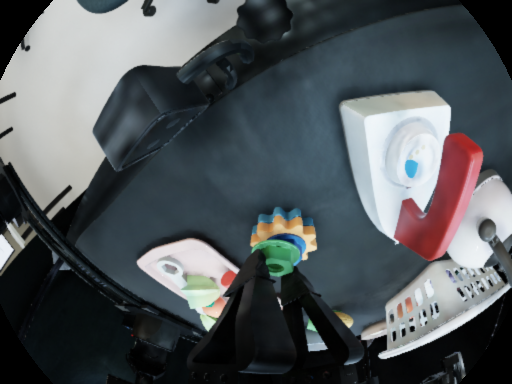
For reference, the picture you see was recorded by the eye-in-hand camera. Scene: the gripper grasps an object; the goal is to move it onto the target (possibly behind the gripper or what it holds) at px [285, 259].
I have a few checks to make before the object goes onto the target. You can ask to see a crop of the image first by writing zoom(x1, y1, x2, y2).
zoom(210, 200, 320, 310)
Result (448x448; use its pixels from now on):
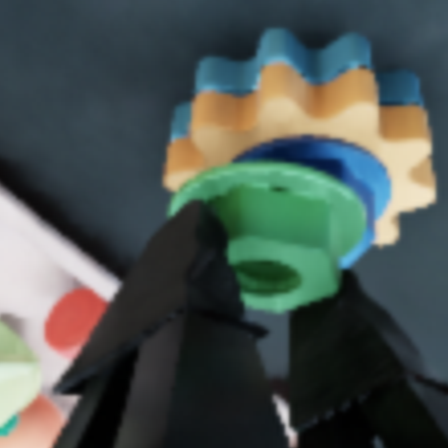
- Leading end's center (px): (267, 216)
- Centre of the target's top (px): (305, 243)
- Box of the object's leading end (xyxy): [170, 159, 366, 263]
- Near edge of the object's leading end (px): (265, 158)
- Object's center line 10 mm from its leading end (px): (263, 266)
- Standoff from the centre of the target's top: 1.6 mm
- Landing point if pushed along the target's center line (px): (267, 209)

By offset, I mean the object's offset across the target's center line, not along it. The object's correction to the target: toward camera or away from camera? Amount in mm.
Away from camera, 10.8 mm.

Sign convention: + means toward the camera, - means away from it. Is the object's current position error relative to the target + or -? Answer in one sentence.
The error is +.

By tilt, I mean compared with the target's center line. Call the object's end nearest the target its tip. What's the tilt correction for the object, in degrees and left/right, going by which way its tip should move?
3° left

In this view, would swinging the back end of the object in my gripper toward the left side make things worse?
Yes
